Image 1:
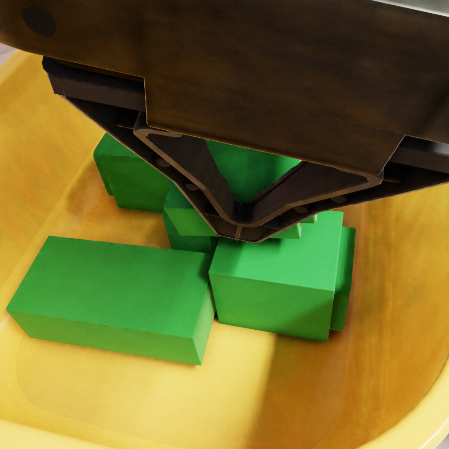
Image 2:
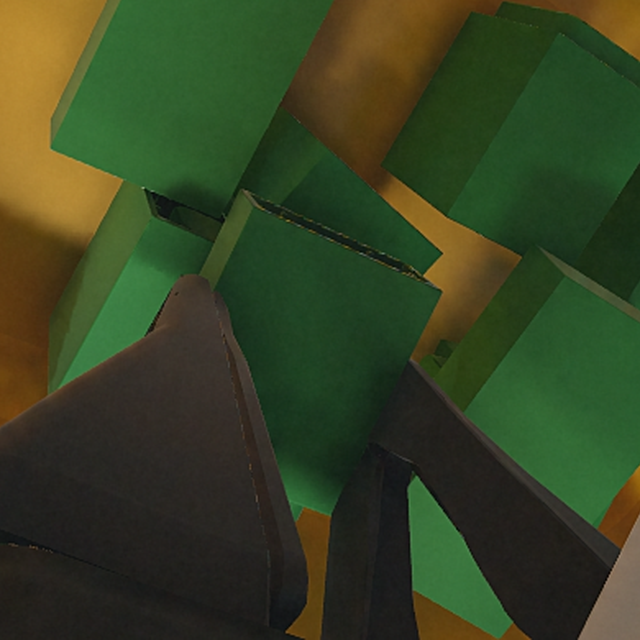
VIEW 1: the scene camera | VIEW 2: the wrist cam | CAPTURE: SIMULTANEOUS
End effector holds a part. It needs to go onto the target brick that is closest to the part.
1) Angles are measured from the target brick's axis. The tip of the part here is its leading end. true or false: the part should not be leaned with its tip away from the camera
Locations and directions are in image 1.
true
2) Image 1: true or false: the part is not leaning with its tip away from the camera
false
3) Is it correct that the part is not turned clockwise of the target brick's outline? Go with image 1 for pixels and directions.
Yes
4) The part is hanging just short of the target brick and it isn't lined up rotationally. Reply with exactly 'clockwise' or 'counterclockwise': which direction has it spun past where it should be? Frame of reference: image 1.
counterclockwise
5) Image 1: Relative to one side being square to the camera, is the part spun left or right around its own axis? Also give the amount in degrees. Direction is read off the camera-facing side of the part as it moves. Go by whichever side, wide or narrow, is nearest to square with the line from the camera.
24 degrees left
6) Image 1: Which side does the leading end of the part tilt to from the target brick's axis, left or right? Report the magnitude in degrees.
8 degrees right
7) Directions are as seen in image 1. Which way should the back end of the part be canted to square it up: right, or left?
It should be canted right.
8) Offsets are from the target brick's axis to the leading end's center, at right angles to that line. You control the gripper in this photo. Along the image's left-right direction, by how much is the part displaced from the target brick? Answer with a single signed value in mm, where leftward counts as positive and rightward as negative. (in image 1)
+10 mm
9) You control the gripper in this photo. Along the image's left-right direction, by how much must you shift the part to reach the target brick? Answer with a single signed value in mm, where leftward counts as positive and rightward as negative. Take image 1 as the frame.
-10 mm
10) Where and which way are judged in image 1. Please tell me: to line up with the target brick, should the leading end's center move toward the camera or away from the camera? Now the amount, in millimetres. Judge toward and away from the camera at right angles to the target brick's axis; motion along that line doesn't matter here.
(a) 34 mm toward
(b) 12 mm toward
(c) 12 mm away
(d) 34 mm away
b
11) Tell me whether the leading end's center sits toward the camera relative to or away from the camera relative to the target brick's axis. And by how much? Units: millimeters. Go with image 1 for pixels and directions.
12 mm away
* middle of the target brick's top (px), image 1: (278,240)
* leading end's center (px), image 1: (245,195)
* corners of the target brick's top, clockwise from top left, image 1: (231,198), (344,210), (335,291), (206,272)
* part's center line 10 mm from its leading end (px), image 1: (239,176)
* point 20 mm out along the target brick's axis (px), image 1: (277,196)
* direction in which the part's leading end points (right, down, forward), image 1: [0.24, 0.54, 0.81]
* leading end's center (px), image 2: (276,331)
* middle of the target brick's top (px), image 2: (182,344)
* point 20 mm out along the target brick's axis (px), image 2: (203,412)
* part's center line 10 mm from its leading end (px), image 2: (287,353)
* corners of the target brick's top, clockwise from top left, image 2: (152,213), (313,283), (209,460), (45,409)
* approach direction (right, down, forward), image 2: [-0.27, -0.30, 0.91]
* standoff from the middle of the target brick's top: 9 mm
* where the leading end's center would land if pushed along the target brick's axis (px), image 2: (262,305)
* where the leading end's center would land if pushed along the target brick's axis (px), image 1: (247,214)
